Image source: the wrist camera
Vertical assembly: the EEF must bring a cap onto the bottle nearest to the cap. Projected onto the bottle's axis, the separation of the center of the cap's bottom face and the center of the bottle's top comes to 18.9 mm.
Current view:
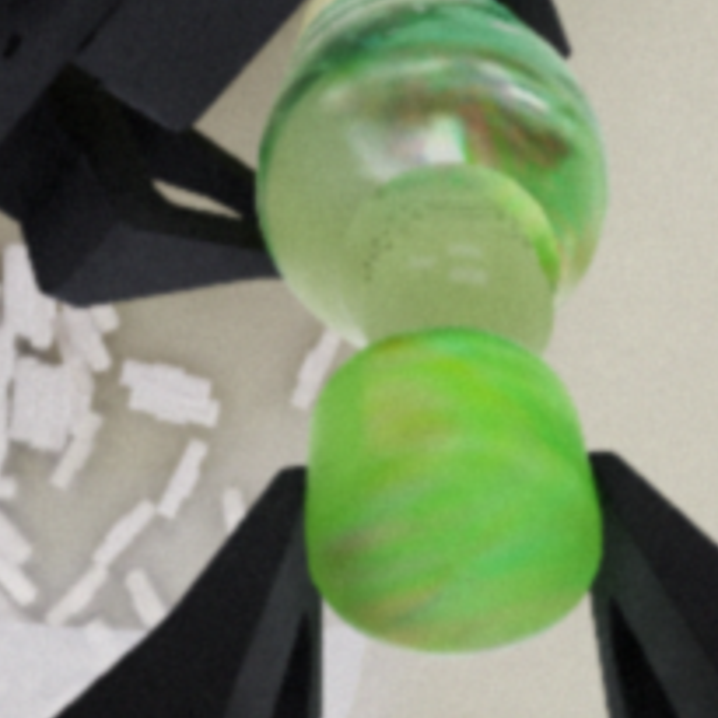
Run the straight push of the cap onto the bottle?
No. Tilt the cap's tail end 10 degrees closer to the camera, pivoting on its leading end. Move the cap 3.9 mm right and 5.9 mm closer to the camera. Then slide it straight on.
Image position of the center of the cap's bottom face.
(442, 435)
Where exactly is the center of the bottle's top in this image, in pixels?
(458, 317)
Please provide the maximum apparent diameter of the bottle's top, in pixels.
193 px
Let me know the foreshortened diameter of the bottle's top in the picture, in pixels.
175 px
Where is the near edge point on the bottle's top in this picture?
(445, 226)
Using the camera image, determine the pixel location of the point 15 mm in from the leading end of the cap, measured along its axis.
(450, 529)
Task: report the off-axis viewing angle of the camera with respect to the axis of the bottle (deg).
23 degrees
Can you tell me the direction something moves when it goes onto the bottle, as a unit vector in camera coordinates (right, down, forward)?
[0.03, -0.34, 0.94]
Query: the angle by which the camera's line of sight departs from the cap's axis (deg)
39 degrees
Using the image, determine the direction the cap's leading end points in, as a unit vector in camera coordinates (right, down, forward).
[0.03, -0.50, 0.87]
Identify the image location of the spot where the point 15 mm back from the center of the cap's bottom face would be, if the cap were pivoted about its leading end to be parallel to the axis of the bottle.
(451, 507)
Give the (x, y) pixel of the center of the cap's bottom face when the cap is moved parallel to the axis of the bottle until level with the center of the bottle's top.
(434, 364)
